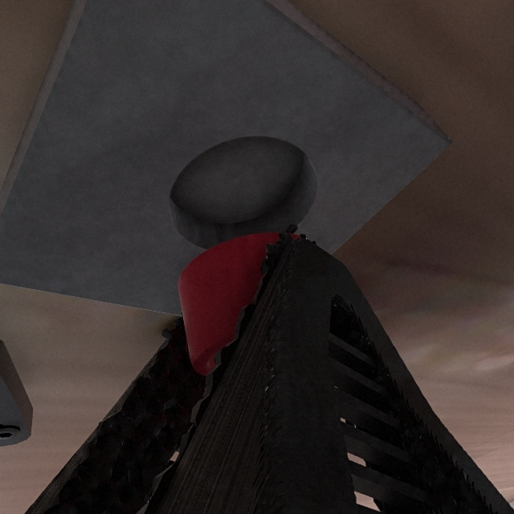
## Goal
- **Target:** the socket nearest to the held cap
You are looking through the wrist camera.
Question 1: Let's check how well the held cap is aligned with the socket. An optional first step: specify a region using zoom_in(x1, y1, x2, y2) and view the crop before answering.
zoom_in(60, 80, 350, 370)
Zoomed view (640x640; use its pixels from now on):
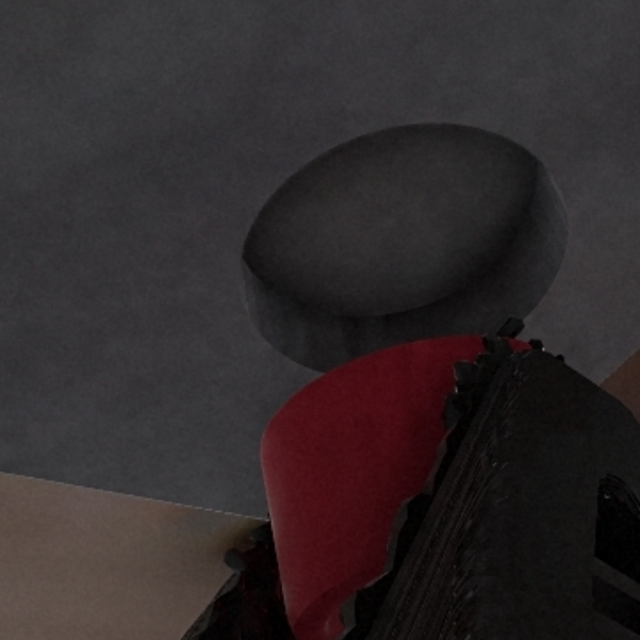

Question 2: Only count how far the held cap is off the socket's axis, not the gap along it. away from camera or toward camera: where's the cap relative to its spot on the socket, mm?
away from camera, 1.4 mm

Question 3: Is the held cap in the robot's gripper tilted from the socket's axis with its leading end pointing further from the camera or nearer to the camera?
nearer

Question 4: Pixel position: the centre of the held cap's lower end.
(417, 423)

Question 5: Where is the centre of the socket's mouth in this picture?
(408, 267)

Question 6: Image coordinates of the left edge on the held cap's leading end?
(265, 466)

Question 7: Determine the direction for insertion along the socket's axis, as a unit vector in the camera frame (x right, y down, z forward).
[-0.24, -0.75, 0.62]

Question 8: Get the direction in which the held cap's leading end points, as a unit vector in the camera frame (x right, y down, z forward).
[-0.24, -0.84, 0.48]

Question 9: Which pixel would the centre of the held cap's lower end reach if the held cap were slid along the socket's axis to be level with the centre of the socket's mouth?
(377, 286)
